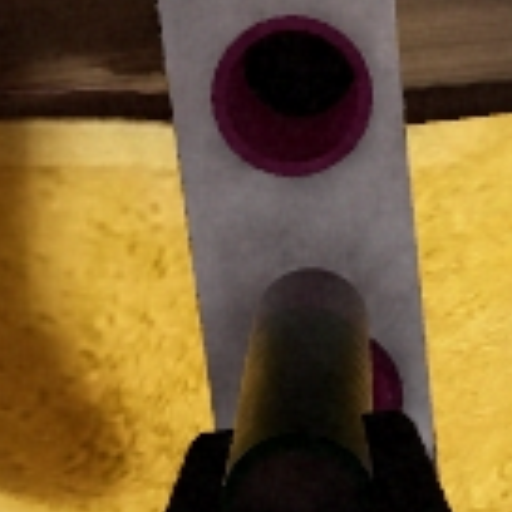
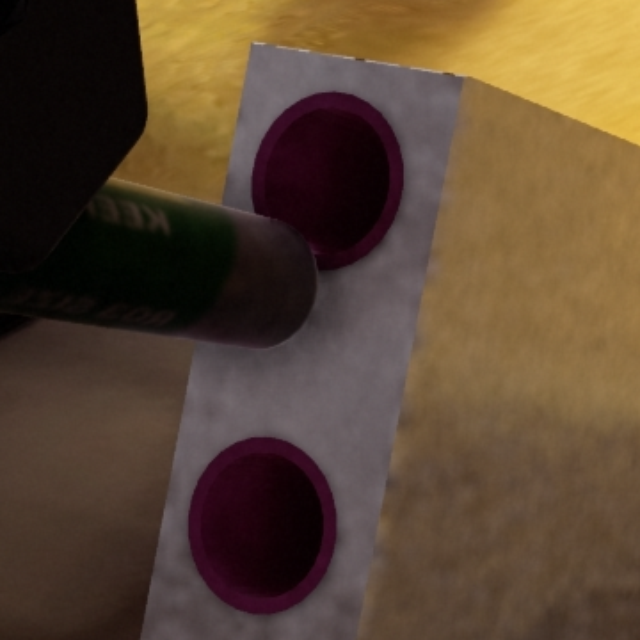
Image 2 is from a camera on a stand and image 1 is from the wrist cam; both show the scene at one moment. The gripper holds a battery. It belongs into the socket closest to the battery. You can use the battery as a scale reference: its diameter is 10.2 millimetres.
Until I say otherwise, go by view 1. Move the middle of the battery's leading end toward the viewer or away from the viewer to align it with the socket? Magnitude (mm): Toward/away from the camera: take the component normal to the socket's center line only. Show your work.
View 1: leading end at (311, 320), socket at (326, 397)
View 2: leading end at (267, 285), socket at (326, 181)
Let g be the gap along the axis, d the offset away from view 1's camera, and s the offset to the right in view 1
s ≈ -1.8 mm
In view 1 it looks -6.8 mm out along the axis: 0.32 g + 0.95 d + 0.02 s = -6.8
In view 2 it looks 2.4 mm out along the axis: 0.59 g - 0.08 d + 0.8 s = 2.4
Solving: g = 5.3 mm, d = -8.9 mm
Final answer: Away, 8.9 mm

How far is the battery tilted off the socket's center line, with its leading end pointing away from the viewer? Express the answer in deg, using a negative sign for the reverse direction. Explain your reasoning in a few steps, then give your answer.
Leading end at (311, 320)
30 mm back along its center line: (303, 439)
If it were straight, that would be at (302, 433)
The difference has a component of 6.3 px away from the viewer
At about 12.95 px/mm, that's 6.3 / 12.95 = 0.5 mm
Its back end leans asin(0.5 / 30) = 1° that way, so its leading end points toward the viewer
Final answer: -1
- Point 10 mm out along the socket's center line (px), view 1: (324, 433)
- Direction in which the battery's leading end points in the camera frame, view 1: [0.04, -0.31, 0.95]
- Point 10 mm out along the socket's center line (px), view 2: (246, 159)
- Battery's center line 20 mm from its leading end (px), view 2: (82, 247)
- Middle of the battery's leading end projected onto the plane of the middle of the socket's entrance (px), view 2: (308, 292)
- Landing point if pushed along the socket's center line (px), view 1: (312, 305)

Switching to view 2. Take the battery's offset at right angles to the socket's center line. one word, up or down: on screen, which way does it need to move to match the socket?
up
